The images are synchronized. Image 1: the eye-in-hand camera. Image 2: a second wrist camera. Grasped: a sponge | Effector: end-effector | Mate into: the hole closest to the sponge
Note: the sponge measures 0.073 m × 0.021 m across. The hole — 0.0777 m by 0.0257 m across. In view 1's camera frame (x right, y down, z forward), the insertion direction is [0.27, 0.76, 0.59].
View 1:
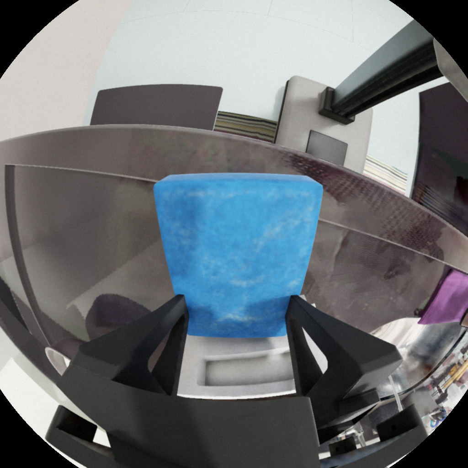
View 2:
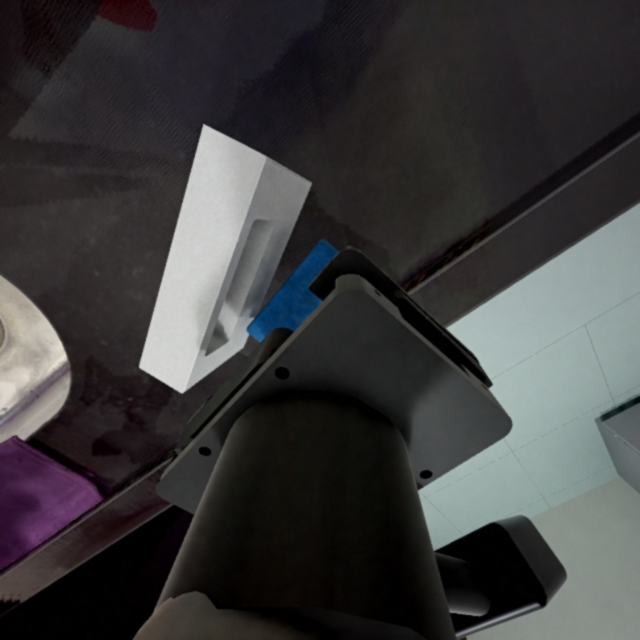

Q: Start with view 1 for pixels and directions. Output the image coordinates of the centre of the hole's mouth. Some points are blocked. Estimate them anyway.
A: [247, 368]
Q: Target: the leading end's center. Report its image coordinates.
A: [236, 327]
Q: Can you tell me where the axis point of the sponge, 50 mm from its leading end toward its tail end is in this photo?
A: [237, 278]
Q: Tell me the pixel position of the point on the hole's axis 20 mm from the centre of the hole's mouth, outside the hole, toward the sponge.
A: [240, 362]
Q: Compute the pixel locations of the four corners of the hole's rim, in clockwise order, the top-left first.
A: [198, 355], [298, 344], [304, 376], [196, 385]
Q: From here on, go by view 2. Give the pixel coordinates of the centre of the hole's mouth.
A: [239, 290]
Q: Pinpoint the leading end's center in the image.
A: [282, 284]
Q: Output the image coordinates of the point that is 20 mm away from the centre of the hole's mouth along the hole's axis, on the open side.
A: [272, 308]
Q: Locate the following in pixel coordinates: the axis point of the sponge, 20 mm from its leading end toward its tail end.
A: [307, 305]
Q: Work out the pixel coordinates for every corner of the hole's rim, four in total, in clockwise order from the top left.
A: [254, 218], [276, 220], [229, 341], [203, 358]
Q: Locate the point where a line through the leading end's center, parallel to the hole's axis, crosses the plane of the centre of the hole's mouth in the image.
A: [266, 275]
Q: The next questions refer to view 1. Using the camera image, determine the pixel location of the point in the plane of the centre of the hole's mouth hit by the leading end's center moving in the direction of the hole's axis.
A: [240, 333]
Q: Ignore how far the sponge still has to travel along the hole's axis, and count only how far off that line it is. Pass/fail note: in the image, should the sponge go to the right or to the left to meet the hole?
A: To the right
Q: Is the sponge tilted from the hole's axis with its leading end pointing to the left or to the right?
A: Left
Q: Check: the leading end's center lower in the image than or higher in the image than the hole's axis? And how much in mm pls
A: Higher, 30.4 mm
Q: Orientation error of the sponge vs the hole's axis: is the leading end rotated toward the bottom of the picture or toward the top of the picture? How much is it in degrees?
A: Down, 9.6°
